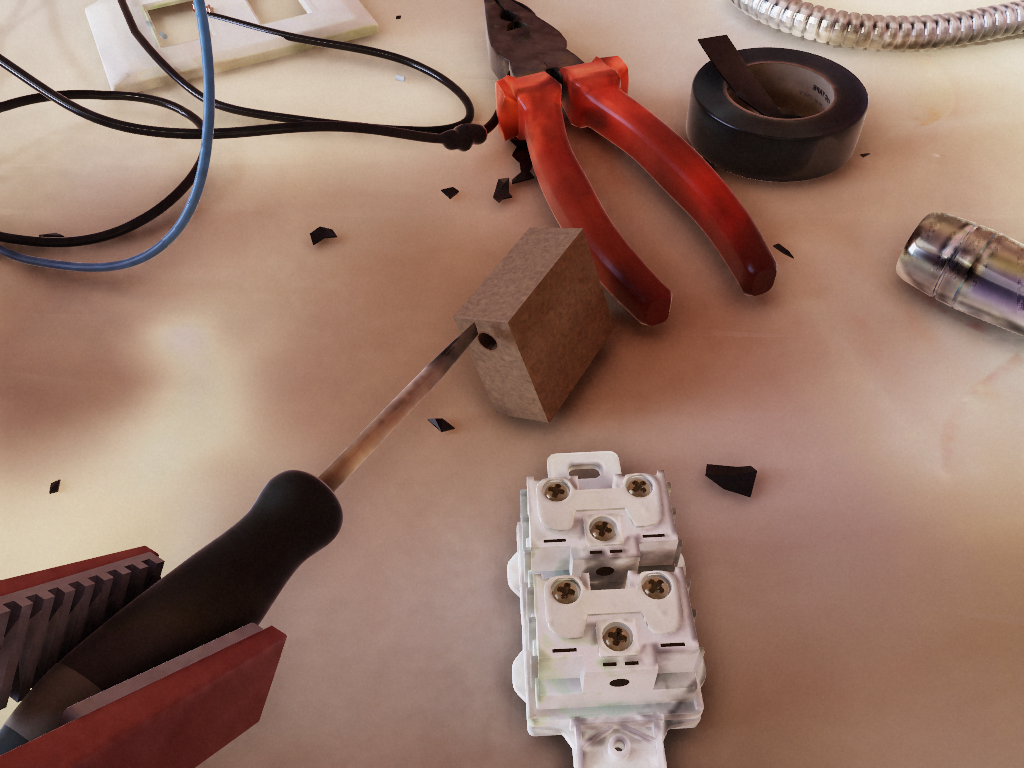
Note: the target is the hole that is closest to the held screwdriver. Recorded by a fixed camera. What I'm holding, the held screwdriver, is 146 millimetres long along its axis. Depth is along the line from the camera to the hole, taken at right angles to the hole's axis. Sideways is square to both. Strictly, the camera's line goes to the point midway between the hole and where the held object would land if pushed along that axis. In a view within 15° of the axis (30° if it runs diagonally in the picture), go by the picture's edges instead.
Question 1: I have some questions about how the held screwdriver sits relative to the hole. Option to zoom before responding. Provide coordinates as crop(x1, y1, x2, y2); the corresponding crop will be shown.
crop(340, 230, 530, 420)
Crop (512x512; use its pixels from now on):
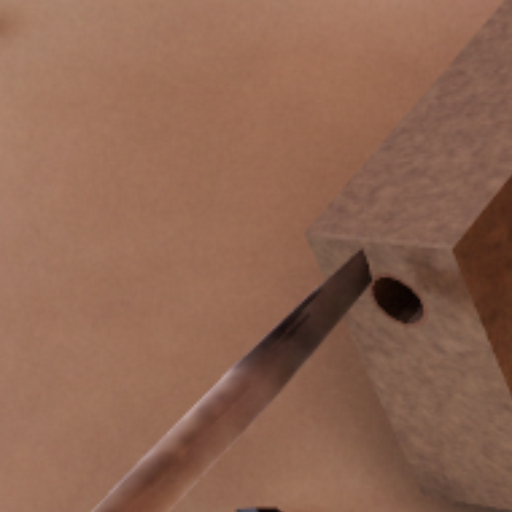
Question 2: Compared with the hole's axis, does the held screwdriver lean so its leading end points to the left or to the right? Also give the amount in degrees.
right, 3 degrees
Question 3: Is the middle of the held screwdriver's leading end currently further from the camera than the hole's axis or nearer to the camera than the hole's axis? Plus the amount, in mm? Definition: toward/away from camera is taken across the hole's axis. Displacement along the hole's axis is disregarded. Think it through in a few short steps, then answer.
Leading end at (366, 266), hole at (397, 300)
Gap along the axis ≈ 2.9 mm
Pushed straight in, it lands at (381, 247)
Its miss has a component of 31.1 px nearer to the camera
Scale that way ≈ 5.97 px/mm
Offset = 31.1 / 5.97 = 5.2 mm
Answer: nearer, 5.2 mm
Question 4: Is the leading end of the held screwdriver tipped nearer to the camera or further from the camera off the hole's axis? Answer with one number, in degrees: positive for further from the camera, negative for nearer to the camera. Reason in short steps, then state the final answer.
If it were straight, the held screwdriver would be seen about 55° from end-on
It's seen about 51° from end-on
Its tail end leans 55 - 51 = 4° nearer to the camera, so its leading end points further from the camera
Answer: 4
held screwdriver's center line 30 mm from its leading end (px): (183, 455)
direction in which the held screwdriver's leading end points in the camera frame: [0.51, -0.60, 0.62]
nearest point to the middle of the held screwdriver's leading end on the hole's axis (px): (382, 319)
